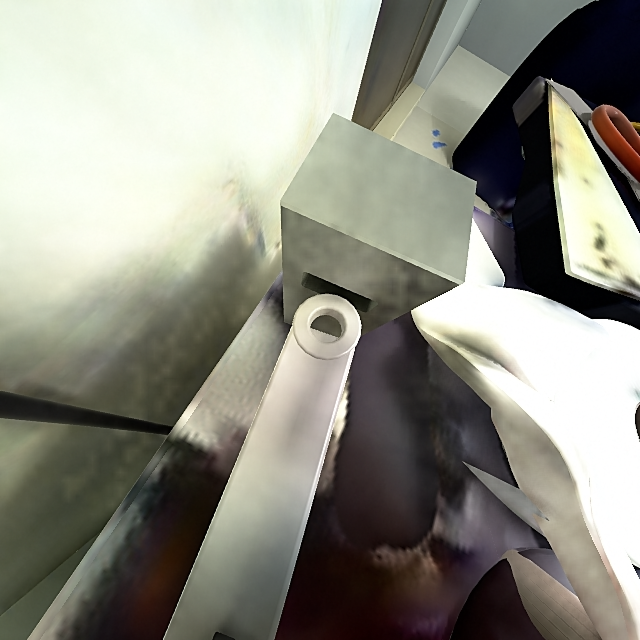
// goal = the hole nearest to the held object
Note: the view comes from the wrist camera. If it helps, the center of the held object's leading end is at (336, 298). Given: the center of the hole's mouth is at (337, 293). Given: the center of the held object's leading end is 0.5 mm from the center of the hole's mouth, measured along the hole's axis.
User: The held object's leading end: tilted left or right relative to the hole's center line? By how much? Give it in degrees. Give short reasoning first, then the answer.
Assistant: Leading end at (336, 298)
50 mm back along its center line: (271, 484)
If it were straight, that would be at (268, 482)
The difference has a component of 3.8 px right
At about 4.36 px/mm, that's 3.8 / 4.36 = 0.9 mm
Its tail end leans asin(0.9 / 50) = 1° that way, so its leading end points left
Final answer: 1° left
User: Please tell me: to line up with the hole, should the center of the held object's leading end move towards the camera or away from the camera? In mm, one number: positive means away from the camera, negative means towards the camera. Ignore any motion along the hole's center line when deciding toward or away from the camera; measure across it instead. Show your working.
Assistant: Leading end at (336, 298), hole at (337, 293)
Gap along the axis ≈ 0.5 mm
Pushed straight in, it lands at (337, 297)
Its miss has a component of 3.3 px away from the camera
Scale that way ≈ 1.5 px/mm
Offset = 3.3 / 1.5 = 2.2 mm
Final answer: -2.2
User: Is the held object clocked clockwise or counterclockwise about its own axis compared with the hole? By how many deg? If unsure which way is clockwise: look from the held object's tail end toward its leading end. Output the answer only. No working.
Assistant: 8° counterclockwise
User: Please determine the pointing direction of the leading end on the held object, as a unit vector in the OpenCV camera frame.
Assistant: [0.33, -0.89, 0.32]
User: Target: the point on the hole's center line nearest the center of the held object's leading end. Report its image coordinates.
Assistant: (337, 295)
